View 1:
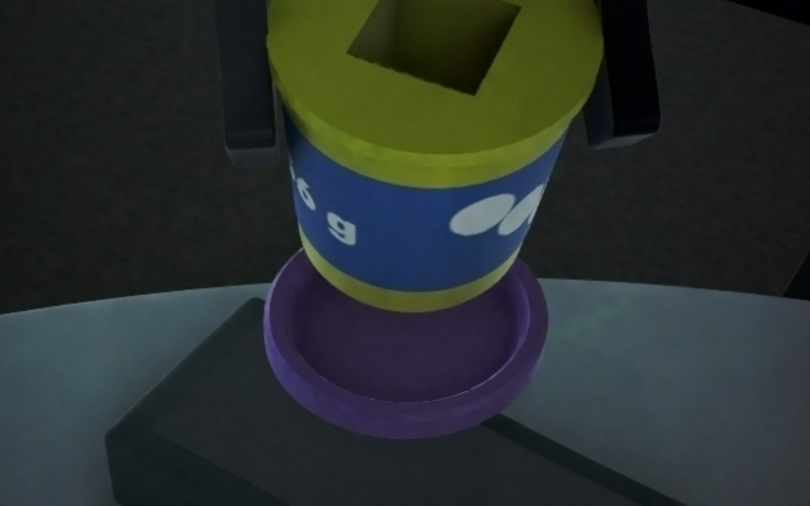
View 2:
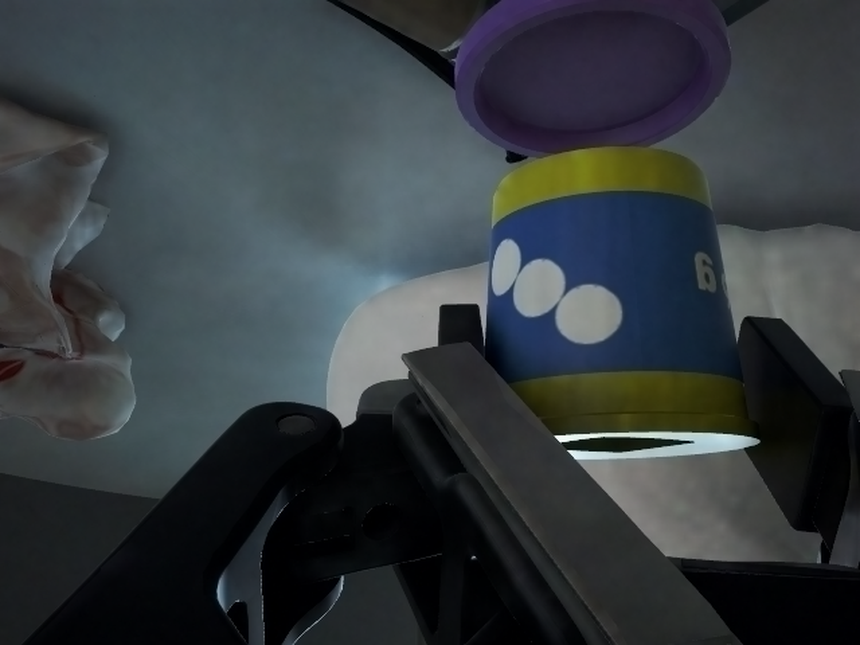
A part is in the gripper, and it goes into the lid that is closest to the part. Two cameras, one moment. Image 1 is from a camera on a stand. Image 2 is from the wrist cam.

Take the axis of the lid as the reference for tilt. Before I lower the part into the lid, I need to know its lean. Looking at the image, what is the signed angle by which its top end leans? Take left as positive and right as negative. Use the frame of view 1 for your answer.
-2°
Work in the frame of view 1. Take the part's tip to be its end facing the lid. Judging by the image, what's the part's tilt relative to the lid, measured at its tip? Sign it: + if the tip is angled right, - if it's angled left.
-2°
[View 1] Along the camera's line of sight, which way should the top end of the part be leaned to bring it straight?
Away from the camera
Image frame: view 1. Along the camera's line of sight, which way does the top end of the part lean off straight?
Toward the camera
